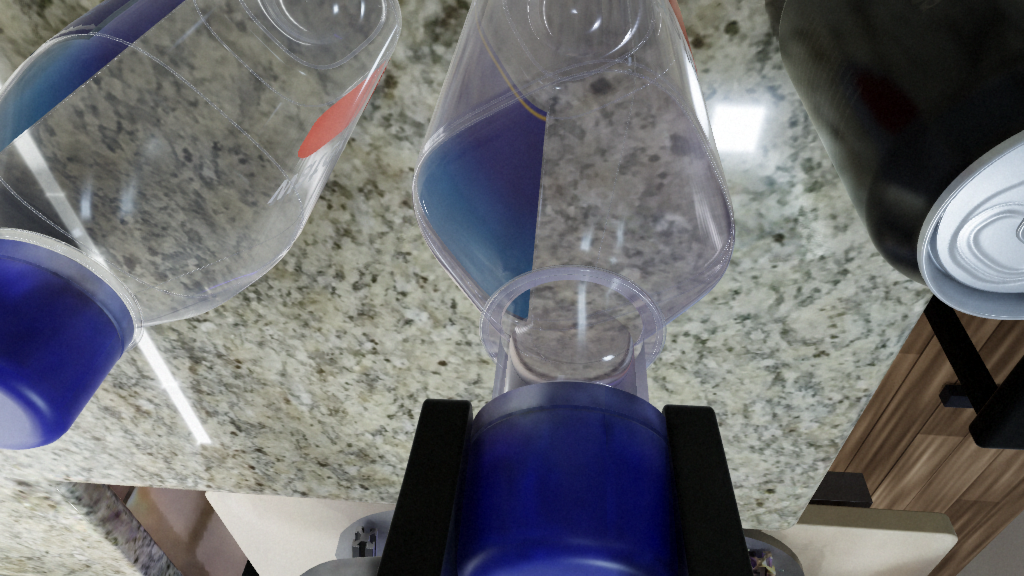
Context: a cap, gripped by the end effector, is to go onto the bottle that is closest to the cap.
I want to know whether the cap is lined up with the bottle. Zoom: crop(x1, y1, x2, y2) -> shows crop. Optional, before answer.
crop(420, 216, 780, 576)
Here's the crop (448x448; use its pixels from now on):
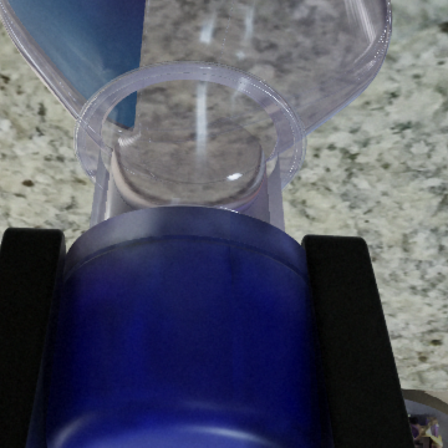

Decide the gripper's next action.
Tilt the cap's rear end 4° toward the camera, pivoting on its leading end. Then guide it straight on.

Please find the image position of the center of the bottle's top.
(185, 261)

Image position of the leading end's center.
(187, 275)

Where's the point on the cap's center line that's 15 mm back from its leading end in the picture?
(185, 395)

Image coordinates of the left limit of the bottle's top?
(85, 257)

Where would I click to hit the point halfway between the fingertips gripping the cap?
(188, 290)

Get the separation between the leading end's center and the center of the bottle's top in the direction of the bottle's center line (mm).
2.3 mm

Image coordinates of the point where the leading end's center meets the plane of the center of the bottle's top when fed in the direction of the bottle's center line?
(187, 259)

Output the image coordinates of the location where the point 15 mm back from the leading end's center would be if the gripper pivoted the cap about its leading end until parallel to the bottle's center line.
(184, 391)

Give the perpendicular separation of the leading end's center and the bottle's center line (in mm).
0.5 mm
